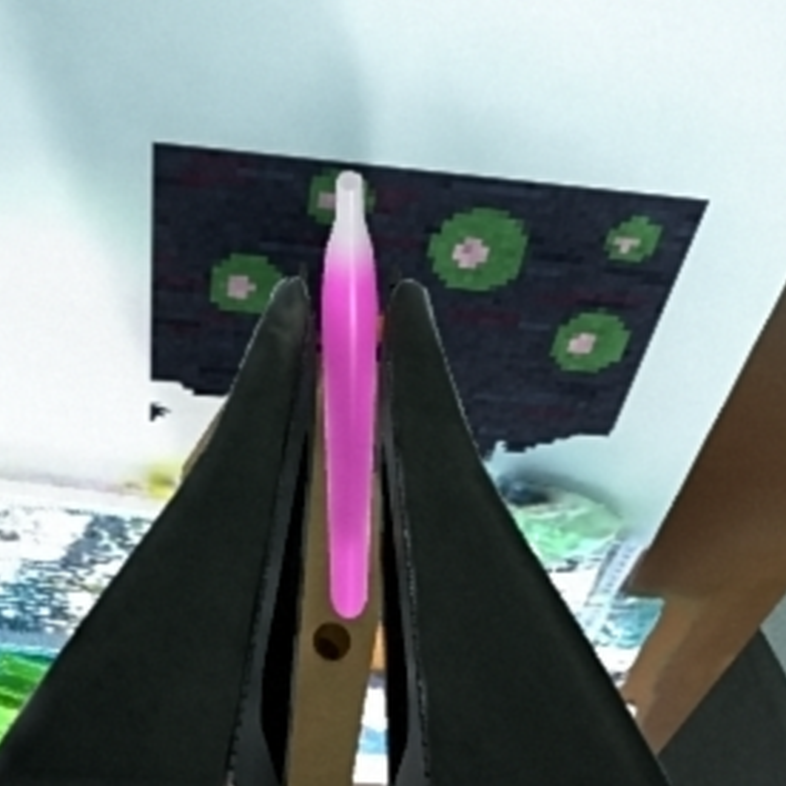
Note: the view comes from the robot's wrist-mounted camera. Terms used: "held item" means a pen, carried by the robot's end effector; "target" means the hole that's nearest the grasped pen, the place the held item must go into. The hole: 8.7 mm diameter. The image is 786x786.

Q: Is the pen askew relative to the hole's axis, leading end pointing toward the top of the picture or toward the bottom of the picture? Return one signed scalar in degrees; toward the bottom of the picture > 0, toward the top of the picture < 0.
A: +7.7
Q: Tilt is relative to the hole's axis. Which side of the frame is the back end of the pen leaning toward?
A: Left
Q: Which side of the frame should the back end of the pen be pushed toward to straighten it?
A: Right
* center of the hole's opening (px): (331,641)
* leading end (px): (349,604)
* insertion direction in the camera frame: [-0.18, 0.43, 0.89]
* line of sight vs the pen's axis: 22.3°
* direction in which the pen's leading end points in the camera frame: [-0.01, 0.55, 0.83]
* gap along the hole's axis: 24.0 mm
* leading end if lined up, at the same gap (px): (350,615)
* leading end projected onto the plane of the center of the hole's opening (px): (330,630)
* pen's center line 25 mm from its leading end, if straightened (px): (372,570)
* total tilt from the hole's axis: 12.5°
